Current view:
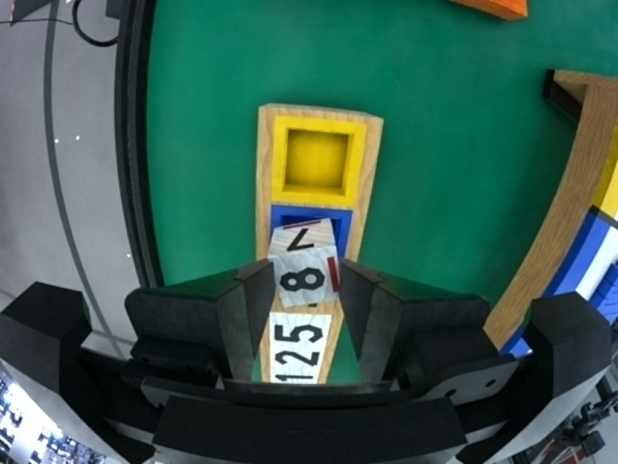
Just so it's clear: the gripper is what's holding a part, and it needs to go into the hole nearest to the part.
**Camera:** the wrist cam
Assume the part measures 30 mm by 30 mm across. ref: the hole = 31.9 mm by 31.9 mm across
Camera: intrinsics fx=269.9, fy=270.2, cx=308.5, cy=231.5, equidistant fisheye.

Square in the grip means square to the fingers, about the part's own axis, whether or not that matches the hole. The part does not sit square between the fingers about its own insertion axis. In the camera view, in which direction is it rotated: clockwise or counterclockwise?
Counterclockwise

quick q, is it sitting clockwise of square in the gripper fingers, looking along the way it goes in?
no

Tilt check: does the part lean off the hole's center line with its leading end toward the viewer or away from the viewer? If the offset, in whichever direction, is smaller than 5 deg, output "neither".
neither

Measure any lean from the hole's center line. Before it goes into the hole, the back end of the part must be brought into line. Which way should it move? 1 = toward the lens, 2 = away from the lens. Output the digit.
2

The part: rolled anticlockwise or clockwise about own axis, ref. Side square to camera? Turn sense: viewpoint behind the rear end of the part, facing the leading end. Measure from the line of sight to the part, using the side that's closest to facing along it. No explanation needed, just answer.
Anticlockwise

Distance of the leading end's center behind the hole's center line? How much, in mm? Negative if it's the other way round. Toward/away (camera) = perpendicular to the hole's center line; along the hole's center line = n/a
-0.2

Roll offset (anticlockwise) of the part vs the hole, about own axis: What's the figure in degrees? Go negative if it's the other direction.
16

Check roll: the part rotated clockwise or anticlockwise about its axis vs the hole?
Anticlockwise

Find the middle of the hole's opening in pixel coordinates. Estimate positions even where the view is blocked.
(308,242)

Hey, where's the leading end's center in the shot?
(307,246)

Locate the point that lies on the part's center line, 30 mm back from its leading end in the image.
(307,279)

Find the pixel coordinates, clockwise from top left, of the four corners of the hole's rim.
(281,215), (340,219), (333,267), (279,264)

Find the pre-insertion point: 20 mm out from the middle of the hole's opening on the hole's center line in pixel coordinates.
(309,263)

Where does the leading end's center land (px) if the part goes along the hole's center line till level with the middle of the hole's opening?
(307,242)

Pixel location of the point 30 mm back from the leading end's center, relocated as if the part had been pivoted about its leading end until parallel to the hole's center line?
(309,281)

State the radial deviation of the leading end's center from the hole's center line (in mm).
0.9 mm
